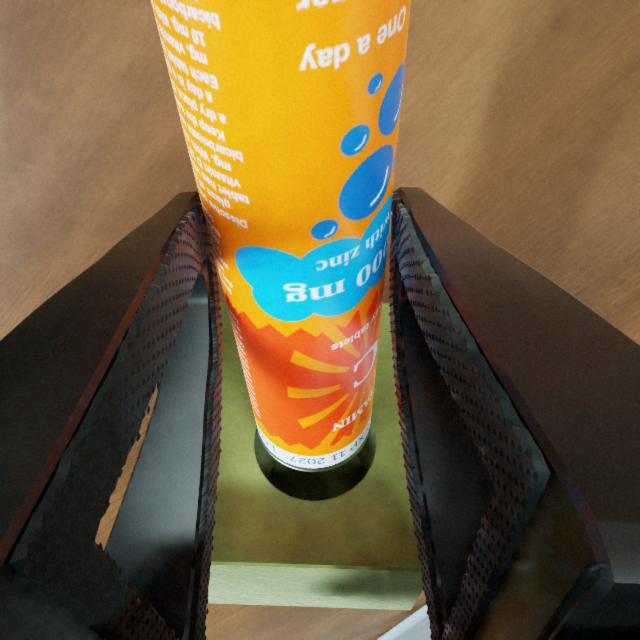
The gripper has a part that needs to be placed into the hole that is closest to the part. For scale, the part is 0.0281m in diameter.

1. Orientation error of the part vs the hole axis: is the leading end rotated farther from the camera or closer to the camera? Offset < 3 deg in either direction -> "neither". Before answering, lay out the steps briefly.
Leading end at (313,417)
50 mm back along its center line: (304,291)
If it were straight, that would be at (304,297)
The difference has a component of 5.8 px farther from the camera
At about 4.59 px/mm, that's 5.8 / 4.59 = 1.3 mm
Its rear end leans asin(1.3 / 50) = 1° that way, so its leading end points closer to the camera
Final answer: neither
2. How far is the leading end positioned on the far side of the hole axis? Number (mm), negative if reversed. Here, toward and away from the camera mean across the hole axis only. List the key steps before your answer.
Leading end at (313,417), hole at (315,440)
Gap along the axis ≈ 0.7 mm
Pushed straight in, it lands at (314,418)
Its miss has a component of 21.7 px farther from the camera
Scale that way ≈ 3.85 px/mm
Offset = 21.7 / 3.85 = 5.6 mm
Final answer: 5.6
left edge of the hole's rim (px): (254,445)
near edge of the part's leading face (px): (318,472)
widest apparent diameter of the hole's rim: 122 px
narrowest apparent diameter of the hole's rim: 114 px
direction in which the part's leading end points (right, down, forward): [0.03, 0.57, 0.82]
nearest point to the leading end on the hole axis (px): (315,438)
